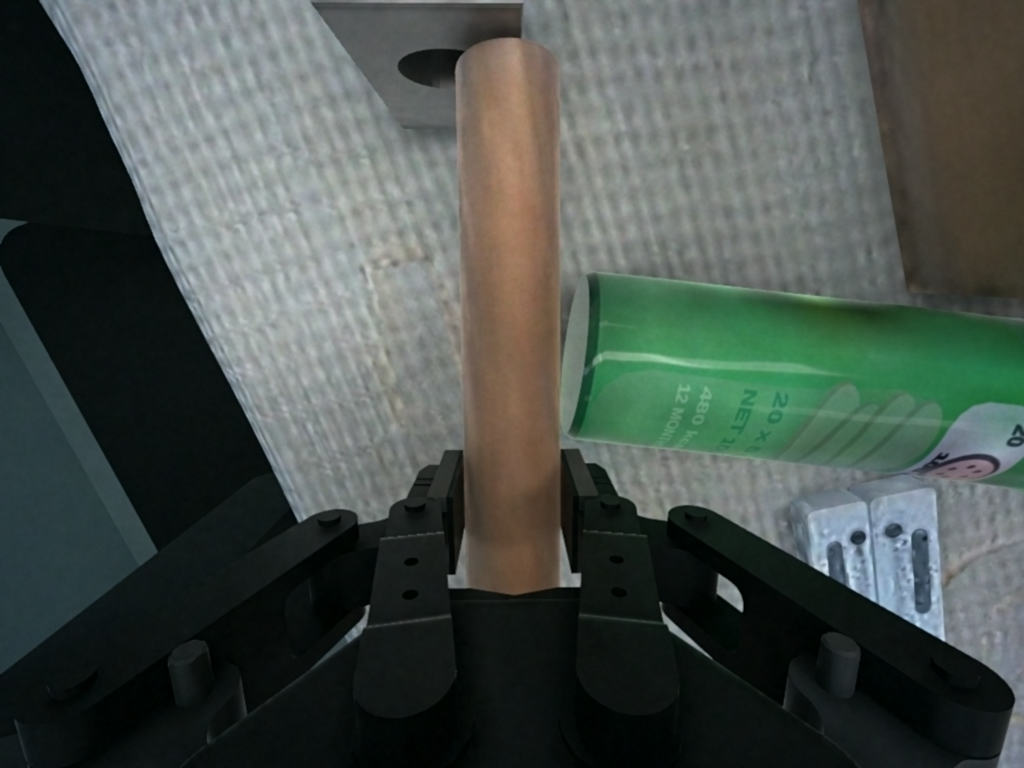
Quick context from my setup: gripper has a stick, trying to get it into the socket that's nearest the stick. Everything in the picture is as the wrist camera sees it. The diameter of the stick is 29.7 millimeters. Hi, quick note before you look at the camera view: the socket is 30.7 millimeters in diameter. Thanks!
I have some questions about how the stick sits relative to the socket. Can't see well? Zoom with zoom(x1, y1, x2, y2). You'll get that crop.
zoom(220, 0, 700, 480)
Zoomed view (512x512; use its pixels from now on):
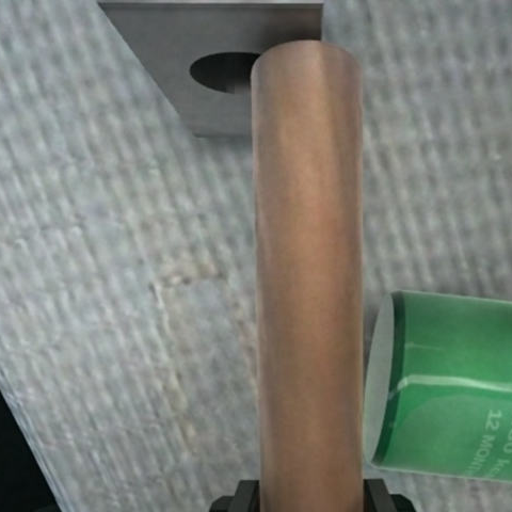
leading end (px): [306, 70]
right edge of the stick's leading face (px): [361, 71]
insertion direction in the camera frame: [0.00, -0.98, -0.22]
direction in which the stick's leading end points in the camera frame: [-0.01, -1.00, -0.10]
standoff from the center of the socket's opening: 3.1 mm
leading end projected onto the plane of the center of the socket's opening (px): [306, 56]
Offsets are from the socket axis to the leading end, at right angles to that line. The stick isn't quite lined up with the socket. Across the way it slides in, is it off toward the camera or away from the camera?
toward
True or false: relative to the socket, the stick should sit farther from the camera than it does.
True
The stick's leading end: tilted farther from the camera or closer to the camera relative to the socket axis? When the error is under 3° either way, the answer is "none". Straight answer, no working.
farther
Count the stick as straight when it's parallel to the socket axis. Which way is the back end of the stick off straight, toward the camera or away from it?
Toward the camera, by 7°.
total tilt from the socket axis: 7°
